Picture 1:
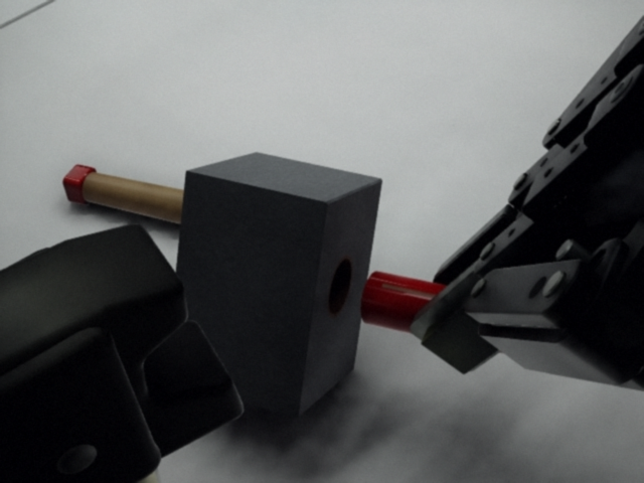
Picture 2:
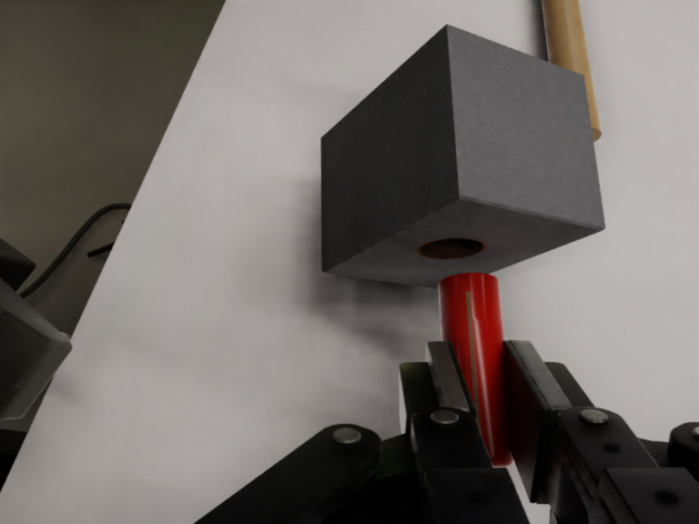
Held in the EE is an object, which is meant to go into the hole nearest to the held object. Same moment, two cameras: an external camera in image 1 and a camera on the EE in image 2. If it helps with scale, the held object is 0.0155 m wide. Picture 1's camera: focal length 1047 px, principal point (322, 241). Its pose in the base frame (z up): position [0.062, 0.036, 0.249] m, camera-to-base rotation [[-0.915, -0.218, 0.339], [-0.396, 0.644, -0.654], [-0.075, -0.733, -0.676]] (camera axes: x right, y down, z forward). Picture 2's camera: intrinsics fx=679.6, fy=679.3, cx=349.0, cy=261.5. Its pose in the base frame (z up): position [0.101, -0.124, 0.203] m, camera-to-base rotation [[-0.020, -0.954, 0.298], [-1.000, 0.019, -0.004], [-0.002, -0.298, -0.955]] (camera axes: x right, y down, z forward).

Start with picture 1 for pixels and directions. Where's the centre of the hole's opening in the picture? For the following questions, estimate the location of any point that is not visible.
(340, 286)

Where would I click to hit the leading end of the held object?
(370, 297)

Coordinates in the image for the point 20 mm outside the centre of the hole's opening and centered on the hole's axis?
(407, 303)

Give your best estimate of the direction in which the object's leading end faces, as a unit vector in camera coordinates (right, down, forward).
[-0.90, -0.18, 0.39]

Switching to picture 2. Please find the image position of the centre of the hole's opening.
(451, 249)

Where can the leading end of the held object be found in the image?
(468, 282)

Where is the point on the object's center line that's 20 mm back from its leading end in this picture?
(473, 358)

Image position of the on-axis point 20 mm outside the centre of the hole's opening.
(456, 327)

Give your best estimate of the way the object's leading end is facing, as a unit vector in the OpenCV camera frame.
[-0.01, -0.93, 0.36]

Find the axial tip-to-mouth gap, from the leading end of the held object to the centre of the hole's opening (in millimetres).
7 mm

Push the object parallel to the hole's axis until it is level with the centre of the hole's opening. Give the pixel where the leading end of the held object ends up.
(466, 256)

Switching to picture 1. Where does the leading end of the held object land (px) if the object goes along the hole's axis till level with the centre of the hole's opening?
(348, 291)

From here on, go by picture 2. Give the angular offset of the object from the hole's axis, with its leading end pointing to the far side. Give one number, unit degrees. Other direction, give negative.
4

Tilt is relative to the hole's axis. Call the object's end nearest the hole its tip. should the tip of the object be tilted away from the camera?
no

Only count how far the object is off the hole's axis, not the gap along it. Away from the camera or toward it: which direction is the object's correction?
Toward the camera.

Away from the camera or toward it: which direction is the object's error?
Away from the camera.
